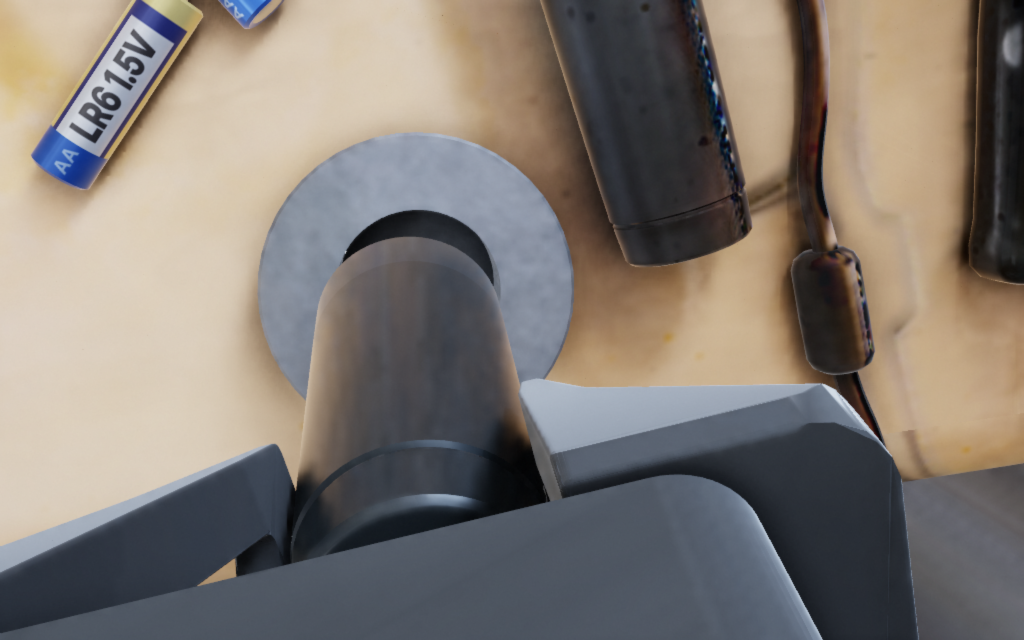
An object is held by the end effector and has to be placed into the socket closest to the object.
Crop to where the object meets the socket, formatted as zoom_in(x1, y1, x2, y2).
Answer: zoom_in(160, 0, 740, 580)
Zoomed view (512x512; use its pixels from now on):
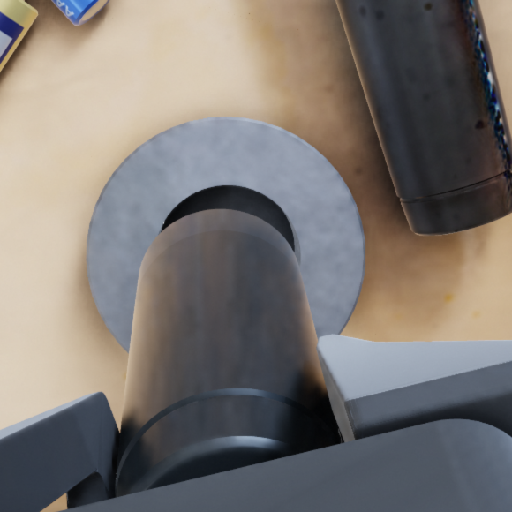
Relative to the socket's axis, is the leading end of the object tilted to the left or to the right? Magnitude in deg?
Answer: Left, 0.9°
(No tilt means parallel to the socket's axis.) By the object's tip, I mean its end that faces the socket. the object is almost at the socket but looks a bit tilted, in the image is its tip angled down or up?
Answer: its tip is angled up.
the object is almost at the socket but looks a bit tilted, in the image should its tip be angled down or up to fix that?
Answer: its tip should be angled down.
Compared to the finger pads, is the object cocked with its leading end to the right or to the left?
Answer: Left
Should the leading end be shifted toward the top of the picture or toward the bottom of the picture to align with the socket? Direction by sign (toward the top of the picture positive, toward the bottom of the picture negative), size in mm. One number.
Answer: 0
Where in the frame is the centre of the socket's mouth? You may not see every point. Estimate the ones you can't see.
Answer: (228, 258)
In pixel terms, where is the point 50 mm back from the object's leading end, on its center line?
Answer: (228, 400)
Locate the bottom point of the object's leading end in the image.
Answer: (221, 357)
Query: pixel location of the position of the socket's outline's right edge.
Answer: (300, 257)
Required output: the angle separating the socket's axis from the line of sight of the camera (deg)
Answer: 7.9°
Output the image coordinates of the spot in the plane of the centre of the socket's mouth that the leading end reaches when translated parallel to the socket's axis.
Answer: (219, 260)
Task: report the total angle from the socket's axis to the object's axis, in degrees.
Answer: 13.3°
